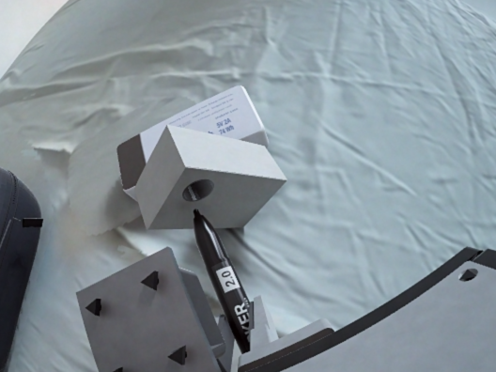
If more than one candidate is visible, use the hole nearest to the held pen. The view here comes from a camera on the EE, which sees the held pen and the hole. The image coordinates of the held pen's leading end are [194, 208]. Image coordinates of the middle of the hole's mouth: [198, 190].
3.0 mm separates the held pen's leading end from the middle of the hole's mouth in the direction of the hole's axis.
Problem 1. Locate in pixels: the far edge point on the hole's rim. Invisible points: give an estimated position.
[201, 198]
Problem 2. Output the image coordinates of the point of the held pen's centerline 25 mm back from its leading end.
[209, 244]
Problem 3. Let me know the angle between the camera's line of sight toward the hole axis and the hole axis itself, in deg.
56
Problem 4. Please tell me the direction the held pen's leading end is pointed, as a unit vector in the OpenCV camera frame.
[-0.38, -0.81, 0.45]
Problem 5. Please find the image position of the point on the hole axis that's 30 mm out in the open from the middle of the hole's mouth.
[218, 233]
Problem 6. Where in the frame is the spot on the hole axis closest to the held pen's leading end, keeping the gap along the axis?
[200, 194]
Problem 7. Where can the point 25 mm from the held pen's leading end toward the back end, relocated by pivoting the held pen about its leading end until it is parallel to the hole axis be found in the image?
[209, 243]
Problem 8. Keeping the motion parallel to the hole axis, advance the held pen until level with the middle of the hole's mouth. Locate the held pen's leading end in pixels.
[193, 204]
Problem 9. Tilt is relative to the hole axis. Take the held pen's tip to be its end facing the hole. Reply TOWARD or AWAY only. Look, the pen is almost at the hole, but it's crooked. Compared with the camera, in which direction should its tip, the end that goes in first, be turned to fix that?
AWAY
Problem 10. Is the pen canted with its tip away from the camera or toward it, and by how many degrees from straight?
Tip toward the camera, 3°
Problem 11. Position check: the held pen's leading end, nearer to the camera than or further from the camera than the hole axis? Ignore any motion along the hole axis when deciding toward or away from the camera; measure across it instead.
further
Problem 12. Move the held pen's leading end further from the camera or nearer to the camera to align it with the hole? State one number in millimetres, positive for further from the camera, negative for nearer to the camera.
-11.7
